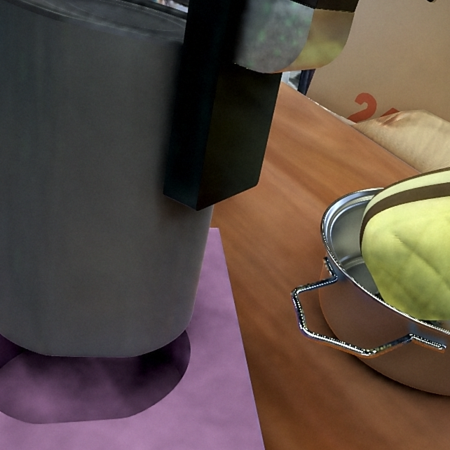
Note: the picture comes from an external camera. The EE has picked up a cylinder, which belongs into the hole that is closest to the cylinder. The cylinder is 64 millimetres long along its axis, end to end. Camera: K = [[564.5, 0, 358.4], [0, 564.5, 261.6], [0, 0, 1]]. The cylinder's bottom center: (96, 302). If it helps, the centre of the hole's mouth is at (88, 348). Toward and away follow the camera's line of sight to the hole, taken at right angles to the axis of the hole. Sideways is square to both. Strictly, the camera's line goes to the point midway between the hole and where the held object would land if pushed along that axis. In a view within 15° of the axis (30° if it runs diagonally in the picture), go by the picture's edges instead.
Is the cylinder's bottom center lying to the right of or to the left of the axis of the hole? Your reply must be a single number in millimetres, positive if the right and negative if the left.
+1.5
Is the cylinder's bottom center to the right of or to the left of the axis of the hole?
Right
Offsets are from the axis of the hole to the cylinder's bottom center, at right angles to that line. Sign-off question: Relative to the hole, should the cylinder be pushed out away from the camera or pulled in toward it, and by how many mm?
In toward the camera, 7.9 mm
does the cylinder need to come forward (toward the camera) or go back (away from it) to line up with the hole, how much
forward, 7.9 mm
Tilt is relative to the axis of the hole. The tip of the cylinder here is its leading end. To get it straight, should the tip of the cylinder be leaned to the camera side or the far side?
Lean it 5° to the far side.
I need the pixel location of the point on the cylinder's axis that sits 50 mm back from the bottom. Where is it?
(118, 84)
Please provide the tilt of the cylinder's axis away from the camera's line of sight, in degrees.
56°
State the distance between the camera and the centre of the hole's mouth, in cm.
14.1 cm
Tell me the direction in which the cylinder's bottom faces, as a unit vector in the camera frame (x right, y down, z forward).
[-0.28, 0.86, 0.43]
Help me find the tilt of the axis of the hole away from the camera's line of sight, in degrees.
47°
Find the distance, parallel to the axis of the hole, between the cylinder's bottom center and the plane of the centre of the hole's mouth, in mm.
6.9 mm
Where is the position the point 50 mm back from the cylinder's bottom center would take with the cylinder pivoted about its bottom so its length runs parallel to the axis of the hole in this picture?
(98, 88)
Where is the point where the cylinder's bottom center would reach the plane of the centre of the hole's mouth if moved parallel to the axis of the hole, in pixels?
(95, 324)
